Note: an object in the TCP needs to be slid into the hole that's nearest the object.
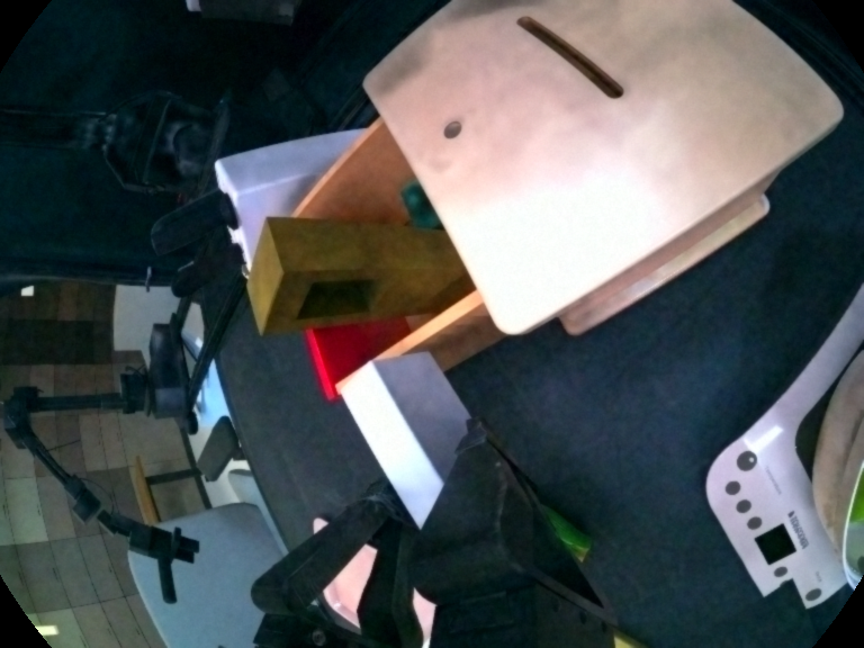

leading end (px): (386, 369)
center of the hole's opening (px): (346, 298)
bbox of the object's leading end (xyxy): [338, 350, 429, 390]
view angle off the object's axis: 74°
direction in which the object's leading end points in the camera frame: [-0.52, -0.79, 0.32]
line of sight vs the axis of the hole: 60°
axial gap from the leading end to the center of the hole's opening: 34.1 mm
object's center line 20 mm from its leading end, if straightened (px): (409, 414)
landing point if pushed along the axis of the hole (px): (353, 301)

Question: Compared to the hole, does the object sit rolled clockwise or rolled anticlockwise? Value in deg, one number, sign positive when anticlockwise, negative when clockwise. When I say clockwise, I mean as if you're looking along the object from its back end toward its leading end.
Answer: -12

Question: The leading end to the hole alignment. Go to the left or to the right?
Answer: left

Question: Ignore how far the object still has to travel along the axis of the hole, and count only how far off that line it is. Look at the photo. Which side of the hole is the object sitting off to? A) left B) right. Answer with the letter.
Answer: B

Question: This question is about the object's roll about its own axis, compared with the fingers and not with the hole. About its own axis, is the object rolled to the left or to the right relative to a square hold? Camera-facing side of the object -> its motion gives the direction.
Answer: left

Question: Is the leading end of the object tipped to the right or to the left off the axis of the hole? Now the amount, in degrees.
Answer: 3° left

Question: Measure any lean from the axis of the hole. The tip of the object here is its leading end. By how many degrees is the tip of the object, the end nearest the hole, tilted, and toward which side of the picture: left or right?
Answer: 3° to the left

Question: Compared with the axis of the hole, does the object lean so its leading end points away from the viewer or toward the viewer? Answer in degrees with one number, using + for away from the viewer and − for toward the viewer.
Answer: 0

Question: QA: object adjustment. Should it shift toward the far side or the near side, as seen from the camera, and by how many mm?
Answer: Near side, 4.5 mm
